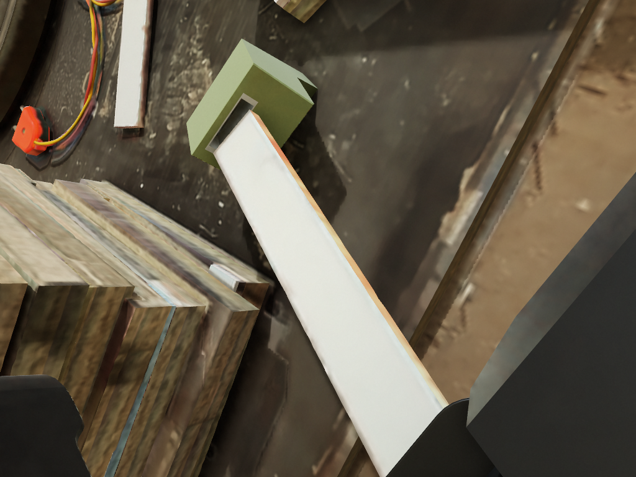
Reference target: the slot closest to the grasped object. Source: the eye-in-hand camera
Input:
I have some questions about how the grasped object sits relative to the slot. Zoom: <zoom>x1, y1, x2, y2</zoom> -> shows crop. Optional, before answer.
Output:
<zoom>150, 30, 390, 270</zoom>
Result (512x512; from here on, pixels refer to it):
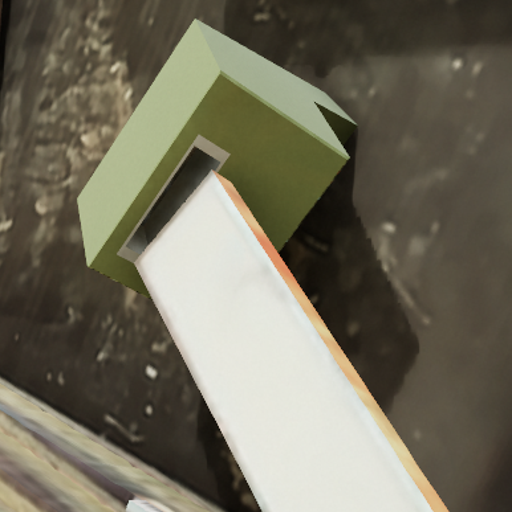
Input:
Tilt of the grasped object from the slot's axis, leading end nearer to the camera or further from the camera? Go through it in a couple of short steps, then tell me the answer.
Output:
If it were straight, the grasped object would be seen about 27° from end-on
It's seen about 38° from end-on
Its back end leans 38 - 27 = 11° further from the camera, so its leading end points nearer to the camera
Answer: Nearer
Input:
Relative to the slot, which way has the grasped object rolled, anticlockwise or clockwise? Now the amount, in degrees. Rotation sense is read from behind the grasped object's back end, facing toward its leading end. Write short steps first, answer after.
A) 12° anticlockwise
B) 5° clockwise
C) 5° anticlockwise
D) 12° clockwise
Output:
Across its leading end, its midline runs from (143, 268) to (221, 175)
Matched to the slot, that would run from (148, 270) to (217, 173)
So it's rolled about 5° clockwise
Answer: B
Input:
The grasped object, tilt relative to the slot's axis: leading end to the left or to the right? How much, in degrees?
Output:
Left, 8°
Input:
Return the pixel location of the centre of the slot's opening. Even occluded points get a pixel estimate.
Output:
(172, 204)
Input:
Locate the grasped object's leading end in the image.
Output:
(182, 222)
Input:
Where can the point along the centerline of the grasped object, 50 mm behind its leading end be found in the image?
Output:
(265, 365)
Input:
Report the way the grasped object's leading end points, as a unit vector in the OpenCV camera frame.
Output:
[-0.42, -0.68, 0.61]
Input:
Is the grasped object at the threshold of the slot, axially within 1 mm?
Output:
No
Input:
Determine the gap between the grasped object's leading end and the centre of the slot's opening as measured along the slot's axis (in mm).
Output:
9.9 mm
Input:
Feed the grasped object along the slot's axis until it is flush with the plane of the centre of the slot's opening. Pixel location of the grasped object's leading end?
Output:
(176, 203)
